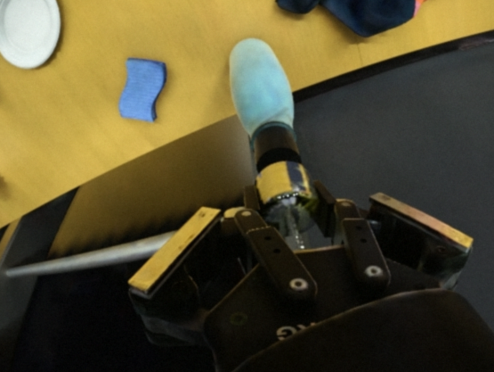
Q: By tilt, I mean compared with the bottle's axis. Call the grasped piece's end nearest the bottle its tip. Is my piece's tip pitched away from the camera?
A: Yes.
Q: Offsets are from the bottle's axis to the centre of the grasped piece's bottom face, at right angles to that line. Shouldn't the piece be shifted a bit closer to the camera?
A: No
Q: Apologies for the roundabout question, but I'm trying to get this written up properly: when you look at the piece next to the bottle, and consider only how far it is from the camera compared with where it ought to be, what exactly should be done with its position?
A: Move it farther from the camera
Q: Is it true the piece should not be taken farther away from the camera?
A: No
